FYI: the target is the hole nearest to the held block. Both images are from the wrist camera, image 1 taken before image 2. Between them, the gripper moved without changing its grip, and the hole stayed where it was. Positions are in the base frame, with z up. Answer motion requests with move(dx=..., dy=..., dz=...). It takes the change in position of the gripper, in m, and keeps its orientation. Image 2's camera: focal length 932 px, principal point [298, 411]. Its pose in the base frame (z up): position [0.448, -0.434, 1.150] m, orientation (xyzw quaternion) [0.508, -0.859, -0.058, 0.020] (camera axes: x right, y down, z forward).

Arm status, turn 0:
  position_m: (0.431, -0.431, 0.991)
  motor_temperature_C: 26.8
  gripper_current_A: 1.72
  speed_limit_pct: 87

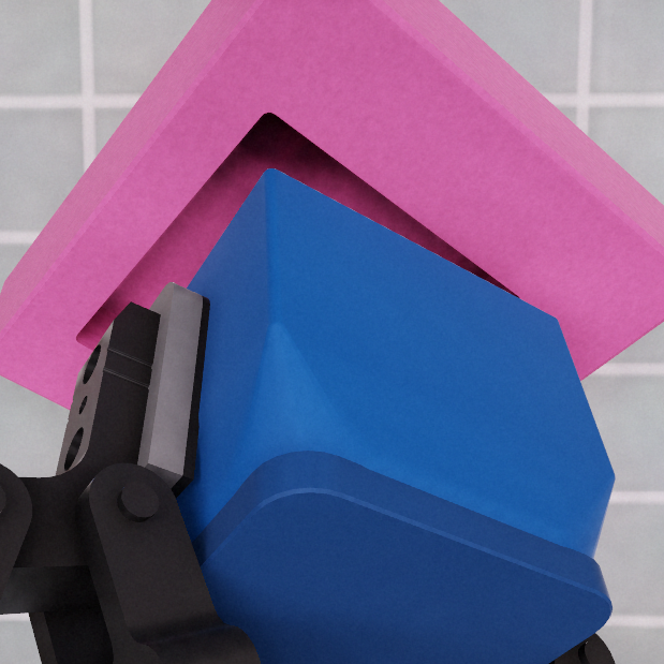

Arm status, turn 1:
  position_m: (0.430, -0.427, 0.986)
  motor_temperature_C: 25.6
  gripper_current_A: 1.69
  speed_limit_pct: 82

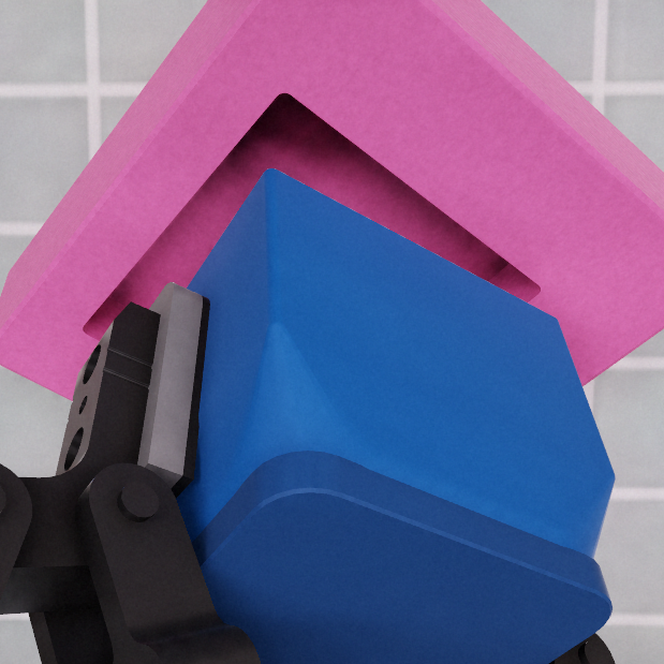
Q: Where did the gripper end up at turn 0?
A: (0.431, -0.431, 0.991)

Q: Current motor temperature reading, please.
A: 25.6 C
